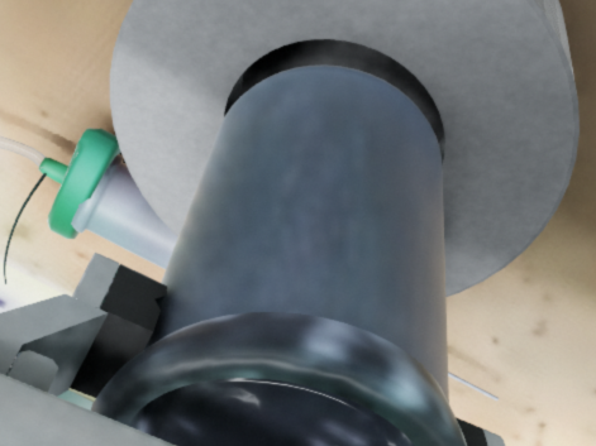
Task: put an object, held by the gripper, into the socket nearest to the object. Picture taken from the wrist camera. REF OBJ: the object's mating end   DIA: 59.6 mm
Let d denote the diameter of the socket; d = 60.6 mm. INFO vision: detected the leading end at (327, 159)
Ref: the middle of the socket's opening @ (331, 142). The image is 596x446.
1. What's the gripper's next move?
Swing the object's rear end 4° to the left, pivoting on its leading end. Move the object 1.5 mm toward the viewer. Then guide it straight in.

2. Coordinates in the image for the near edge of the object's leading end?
(356, 66)

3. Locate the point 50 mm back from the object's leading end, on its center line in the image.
(305, 292)

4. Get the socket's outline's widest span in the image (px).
224 px

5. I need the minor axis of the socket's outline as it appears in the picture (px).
187 px

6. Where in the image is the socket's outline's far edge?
(306, 224)

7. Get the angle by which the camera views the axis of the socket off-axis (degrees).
34°

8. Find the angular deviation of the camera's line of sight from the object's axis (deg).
36°

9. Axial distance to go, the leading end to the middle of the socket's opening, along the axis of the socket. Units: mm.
6.0 mm

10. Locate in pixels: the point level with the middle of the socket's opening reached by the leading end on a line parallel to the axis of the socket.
(331, 147)

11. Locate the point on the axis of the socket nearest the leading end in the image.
(327, 154)
